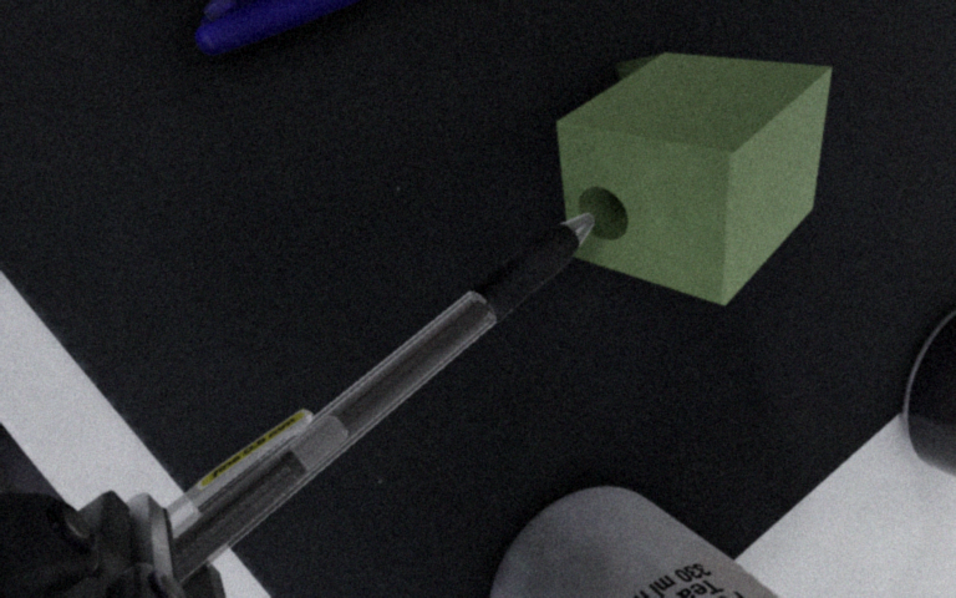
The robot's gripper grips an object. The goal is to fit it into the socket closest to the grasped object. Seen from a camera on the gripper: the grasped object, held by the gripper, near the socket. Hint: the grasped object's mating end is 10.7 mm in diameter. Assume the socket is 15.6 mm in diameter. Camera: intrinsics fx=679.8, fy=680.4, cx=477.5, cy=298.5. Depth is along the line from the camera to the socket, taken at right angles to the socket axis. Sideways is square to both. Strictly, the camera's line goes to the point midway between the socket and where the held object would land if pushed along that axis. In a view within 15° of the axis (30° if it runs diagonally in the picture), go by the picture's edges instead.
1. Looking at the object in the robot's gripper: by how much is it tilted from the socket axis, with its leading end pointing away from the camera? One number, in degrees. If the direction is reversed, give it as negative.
-9
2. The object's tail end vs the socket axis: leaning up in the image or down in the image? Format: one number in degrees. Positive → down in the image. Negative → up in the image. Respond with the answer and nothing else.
+1
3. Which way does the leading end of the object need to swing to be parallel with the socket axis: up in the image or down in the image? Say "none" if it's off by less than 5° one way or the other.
none
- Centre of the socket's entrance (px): [602, 213]
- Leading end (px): [590, 218]
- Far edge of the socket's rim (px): [586, 226]
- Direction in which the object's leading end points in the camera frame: [0.72, -0.58, 0.39]
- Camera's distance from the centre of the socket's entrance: 18.4 cm
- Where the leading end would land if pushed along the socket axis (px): [598, 212]
